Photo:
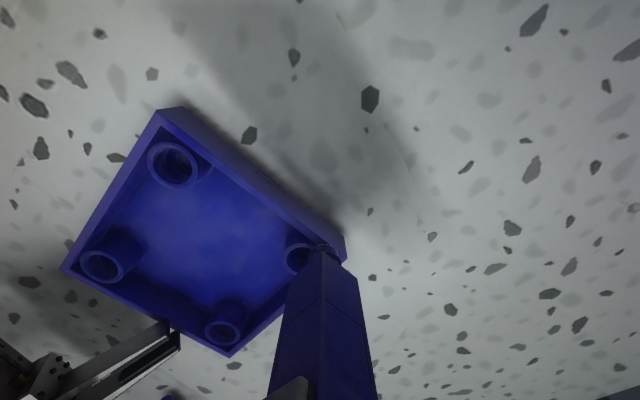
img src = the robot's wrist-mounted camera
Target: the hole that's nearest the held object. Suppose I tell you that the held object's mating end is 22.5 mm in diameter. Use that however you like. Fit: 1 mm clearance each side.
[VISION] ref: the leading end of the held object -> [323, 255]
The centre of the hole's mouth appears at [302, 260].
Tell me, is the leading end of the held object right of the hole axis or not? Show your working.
Leading end at [323, 255], hole at [302, 260]
Gap along the axis ≈ 11.8 mm
Pushed straight in, it lands at [323, 246]
Its miss has a component of 20.7 px right
Scale that way ≈ 1.29 px/mm
Offset = 20.7 / 1.29 = 16.0 mm
Final answer: yes
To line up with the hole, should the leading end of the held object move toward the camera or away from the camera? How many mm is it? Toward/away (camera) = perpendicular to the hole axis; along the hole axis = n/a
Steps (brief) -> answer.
Leading end at [323, 255], hole at [302, 260]
Gap along the axis ≈ 11.8 mm
Pushed straight in, it lands at [323, 246]
Its miss has a component of 15.1 px toward the camera
Scale that way ≈ 1.06 px/mm
Offset = 15.1 / 1.06 = 14.2 mm
Final answer: away, 14.2 mm
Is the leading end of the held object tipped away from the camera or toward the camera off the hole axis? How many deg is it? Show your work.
Leading end at [323, 255]
50 mm back along its center line: [323, 309]
If it were straight, that would be at [325, 312]
The difference has a component of 2.9 px toward the camera
At about 1.36 px/mm, that's 2.9 / 1.36 = 2.1 mm
Its back end leans asin(2.1 / 50) = 2° that way, so its leading end points away from the camera
Final answer: away, 2 degrees
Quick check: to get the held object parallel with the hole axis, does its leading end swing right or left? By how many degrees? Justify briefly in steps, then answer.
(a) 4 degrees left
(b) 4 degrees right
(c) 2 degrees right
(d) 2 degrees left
Leading end at [323, 255]
50 mm back along its center line: [323, 309]
If it were straight, that would be at [325, 312]
The difference has a component of 2.8 px left
At about 1.86 px/mm, that's 2.8 / 1.86 = 1.5 mm
Its back end leans asin(1.5 / 50) = 2° that way, so its leading end points right
Final answer: d
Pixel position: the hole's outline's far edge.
[302, 273]
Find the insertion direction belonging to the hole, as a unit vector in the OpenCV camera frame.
[0.00, -0.41, 0.91]
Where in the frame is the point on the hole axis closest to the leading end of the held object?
[301, 270]
